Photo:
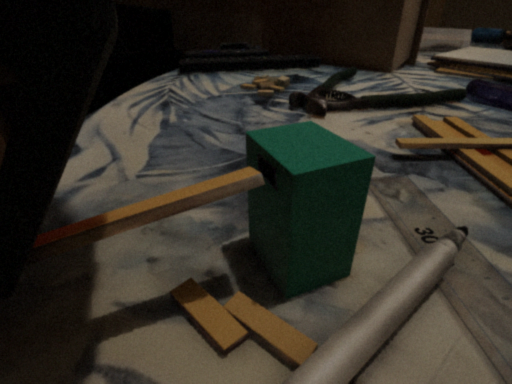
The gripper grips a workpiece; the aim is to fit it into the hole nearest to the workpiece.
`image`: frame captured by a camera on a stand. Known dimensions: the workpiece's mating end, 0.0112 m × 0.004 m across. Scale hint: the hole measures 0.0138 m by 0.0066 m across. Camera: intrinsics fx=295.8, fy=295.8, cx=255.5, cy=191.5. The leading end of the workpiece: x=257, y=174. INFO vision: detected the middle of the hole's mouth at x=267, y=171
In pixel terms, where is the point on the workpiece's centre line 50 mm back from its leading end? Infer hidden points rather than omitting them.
x=105, y=225
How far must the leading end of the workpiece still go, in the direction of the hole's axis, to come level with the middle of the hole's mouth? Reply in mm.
4.5 mm
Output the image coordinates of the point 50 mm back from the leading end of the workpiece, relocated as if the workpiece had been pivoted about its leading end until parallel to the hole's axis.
x=99, y=209
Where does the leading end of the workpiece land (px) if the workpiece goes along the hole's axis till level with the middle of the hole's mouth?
x=269, y=172
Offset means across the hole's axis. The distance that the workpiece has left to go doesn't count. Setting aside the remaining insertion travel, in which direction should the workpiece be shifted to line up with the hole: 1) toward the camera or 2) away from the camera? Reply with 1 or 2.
2
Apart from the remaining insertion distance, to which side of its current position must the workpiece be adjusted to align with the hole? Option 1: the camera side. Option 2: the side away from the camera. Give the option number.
2
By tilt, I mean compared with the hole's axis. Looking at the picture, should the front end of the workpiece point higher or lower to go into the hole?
lower
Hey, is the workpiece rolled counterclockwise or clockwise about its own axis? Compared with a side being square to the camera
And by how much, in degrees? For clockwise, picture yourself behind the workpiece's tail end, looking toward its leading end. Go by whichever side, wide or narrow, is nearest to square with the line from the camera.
clockwise, 20°
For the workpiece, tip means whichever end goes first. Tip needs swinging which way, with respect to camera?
Away from the camera.
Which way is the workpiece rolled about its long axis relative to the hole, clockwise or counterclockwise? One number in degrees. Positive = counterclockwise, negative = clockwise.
12
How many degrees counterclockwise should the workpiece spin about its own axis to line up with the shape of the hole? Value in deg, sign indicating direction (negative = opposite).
-12
